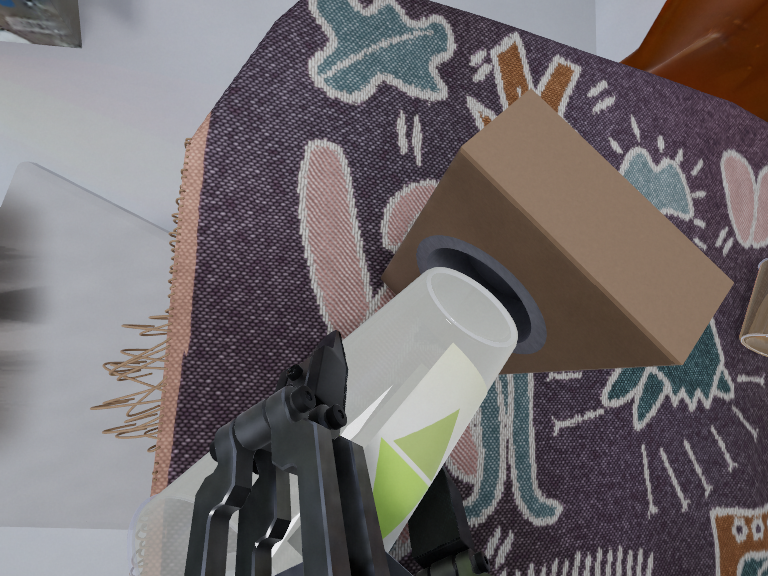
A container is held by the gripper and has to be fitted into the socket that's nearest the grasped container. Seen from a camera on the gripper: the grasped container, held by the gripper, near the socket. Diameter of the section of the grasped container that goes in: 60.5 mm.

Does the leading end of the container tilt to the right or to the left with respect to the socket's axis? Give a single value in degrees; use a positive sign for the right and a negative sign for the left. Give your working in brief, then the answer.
Leading end at x=468, y=304
50 mm back along its center line: x=403, y=382
If it were straight, that would be at x=399, y=378
The difference has a component of 6.0 px to the right
At about 2.26 px/mm, that's 6.0 / 2.26 = 2.7 mm
Its tail end leans asin(2.7 / 50) = 3° that way, so its leading end points to the left
=> -3

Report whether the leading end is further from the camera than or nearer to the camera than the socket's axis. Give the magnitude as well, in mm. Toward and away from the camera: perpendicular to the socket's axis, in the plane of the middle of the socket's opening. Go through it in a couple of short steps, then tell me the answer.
Leading end at x=468, y=304, socket at x=474, y=297
Gap along the axis ≈ 3.3 mm
Pushed straight in, it lands at x=472, y=300
Its miss has a component of 2.7 px further from the camera
Scale that way ≈ 0.91 px/mm
Offset = 2.7 / 0.91 = 3.0 mm
=> Further, 3.0 mm

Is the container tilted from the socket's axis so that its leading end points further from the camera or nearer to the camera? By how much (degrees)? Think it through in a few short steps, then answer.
If it were straight, the container would be seen about 65° from end-on
It's seen about 65° from end-on
Its tail end leans 65 - 65 = 0°
=> 0°
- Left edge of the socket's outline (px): x=428, y=256
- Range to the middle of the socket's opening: 18.3 cm
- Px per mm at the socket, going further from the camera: 0.9
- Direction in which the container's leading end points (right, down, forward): [0.66, -0.69, 0.31]
